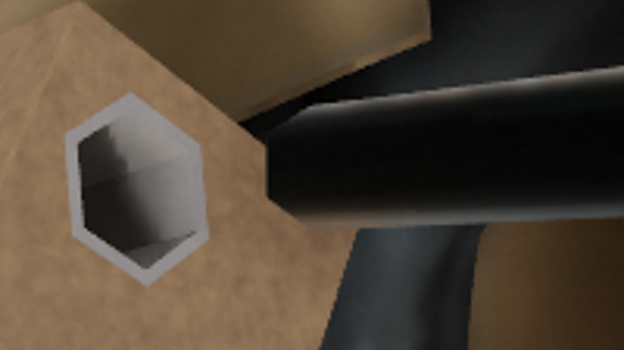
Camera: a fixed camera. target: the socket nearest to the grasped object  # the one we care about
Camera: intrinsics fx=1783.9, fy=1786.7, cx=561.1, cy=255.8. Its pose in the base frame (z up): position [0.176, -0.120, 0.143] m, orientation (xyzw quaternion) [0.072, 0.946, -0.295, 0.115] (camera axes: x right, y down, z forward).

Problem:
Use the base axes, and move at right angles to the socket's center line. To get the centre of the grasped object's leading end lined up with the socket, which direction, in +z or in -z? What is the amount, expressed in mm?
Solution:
+z, 4.2 mm
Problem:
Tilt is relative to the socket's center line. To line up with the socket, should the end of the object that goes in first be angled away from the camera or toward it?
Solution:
toward
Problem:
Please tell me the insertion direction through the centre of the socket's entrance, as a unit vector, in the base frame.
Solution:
[0.89, -0.25, -0.38]
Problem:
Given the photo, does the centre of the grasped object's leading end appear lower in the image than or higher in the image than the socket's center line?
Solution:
lower
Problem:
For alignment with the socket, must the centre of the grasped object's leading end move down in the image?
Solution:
no
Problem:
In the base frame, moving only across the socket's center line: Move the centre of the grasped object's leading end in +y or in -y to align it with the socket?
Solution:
+y
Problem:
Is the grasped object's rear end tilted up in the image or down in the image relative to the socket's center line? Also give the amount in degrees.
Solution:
down, 7°
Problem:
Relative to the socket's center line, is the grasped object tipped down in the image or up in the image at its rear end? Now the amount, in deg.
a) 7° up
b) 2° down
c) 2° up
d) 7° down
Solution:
d
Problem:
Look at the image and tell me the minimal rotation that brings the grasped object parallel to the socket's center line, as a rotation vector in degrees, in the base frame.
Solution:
[4, -2, 11]
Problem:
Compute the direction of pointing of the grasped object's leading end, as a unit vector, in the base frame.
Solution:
[0.81, -0.44, -0.39]
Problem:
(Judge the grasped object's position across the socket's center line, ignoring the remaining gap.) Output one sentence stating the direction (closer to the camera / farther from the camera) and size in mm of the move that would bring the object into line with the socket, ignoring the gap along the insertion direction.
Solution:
Move it 4.2 mm closer to the camera.
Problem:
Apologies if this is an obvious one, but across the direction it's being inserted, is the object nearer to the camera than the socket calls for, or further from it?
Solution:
further
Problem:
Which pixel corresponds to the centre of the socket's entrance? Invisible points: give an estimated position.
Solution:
(138, 188)
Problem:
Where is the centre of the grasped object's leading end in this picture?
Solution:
(305, 168)
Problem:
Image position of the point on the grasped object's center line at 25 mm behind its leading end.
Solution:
(546, 148)
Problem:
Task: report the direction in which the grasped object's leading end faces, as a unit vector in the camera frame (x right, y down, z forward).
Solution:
[-0.71, 0.02, 0.71]
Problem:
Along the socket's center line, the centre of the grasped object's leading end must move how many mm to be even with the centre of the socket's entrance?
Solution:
13.0 mm
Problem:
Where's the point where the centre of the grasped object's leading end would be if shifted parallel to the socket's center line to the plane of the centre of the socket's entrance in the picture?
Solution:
(189, 204)
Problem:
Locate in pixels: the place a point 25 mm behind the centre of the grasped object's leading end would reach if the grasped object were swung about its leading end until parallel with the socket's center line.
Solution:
(572, 86)
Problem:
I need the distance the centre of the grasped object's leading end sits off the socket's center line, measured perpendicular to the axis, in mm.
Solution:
4.8 mm
